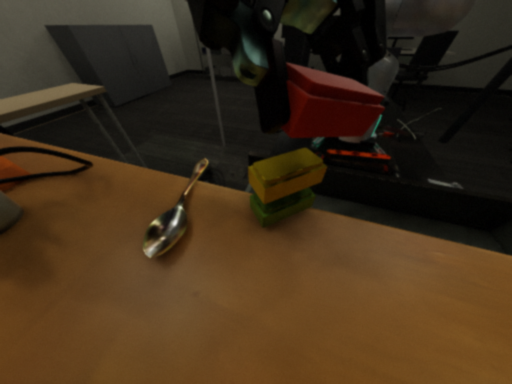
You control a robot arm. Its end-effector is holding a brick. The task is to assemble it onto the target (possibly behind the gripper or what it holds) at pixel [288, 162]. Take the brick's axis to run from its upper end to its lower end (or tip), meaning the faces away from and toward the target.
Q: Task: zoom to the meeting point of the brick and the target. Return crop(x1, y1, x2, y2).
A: crop(190, 40, 410, 260)
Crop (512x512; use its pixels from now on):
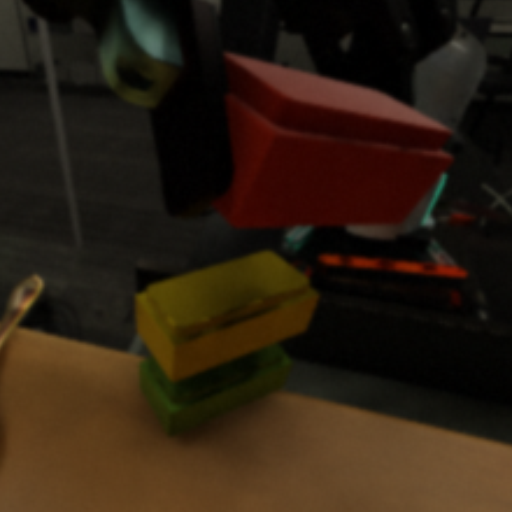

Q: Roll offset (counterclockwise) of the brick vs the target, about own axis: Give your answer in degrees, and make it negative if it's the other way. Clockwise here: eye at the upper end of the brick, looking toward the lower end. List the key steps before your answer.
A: Across its lower end, its midline runs from (259, 164) to (329, 226)
Matched to the target, that would run from (259, 164) to (330, 226)
So it's rolled about 0°
So: 0

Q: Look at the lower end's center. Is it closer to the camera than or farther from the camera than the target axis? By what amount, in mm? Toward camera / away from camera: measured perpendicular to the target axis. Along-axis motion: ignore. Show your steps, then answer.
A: Lower end at (291, 193), target at (229, 284)
Gap along the axis ≈ 38.9 mm
Pushed straight on, it lands at (262, 304)
Its miss has a component of 14.2 px closer to the camera
Scale that way ≈ 1.66 px/mm
Offset = 14.2 / 1.66 = 8.6 mm
So: closer, 8.6 mm

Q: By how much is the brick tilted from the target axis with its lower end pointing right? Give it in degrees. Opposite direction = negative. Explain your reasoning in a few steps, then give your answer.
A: Lower end at (291, 193)
20 mm back along its center line: (336, 113)
If it were straight, that would be at (314, 108)
The difference has a component of 23.5 px right
At about 4.44 px/mm, that's 23.5 / 4.44 = 5.3 mm
Its upper end leans asin(5.3 / 20) = 15° that way, so its lower end points left
So: -15

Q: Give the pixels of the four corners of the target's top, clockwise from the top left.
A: (142, 286), (269, 248), (315, 282), (177, 329)

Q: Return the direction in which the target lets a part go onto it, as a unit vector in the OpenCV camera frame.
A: [0.01, 0.69, 0.72]

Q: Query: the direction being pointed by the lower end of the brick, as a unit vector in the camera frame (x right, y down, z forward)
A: [-0.26, 0.64, 0.73]
